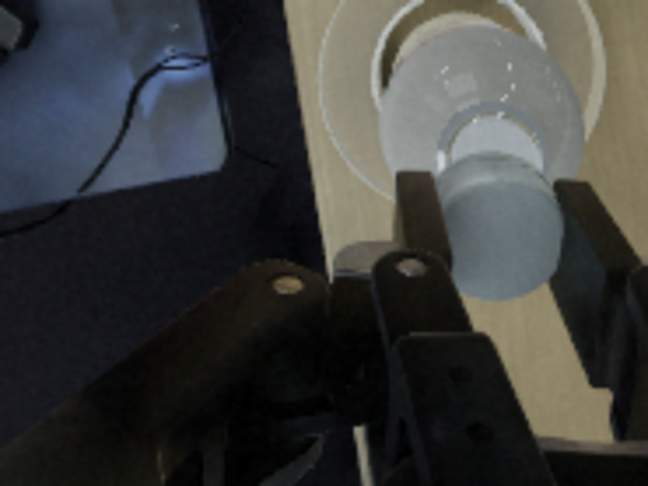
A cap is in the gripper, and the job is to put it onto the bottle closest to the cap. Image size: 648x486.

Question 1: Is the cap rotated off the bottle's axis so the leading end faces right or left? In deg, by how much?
4° left
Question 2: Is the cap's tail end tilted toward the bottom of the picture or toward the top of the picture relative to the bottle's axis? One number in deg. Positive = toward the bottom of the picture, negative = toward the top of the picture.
12
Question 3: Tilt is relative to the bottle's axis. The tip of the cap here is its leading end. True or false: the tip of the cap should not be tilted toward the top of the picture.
True
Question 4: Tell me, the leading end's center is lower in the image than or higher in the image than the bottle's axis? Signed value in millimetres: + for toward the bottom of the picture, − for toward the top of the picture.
2.0
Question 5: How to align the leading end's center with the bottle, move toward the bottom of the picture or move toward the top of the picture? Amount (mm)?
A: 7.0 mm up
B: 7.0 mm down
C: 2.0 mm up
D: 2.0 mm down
C
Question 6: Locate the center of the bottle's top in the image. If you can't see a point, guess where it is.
(496, 166)
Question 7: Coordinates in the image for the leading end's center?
(489, 213)
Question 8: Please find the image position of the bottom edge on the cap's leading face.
(487, 274)
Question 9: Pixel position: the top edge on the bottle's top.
(496, 122)
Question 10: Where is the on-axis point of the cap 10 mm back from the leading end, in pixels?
(496, 238)
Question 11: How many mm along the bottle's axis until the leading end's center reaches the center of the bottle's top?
Unclear from nearly end-on: roughly 16 to 38 mm. A look from the side would help.
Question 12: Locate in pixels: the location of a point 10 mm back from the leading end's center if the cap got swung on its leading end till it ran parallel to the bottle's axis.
(493, 228)
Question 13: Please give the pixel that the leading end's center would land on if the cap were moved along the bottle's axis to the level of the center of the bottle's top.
(477, 174)
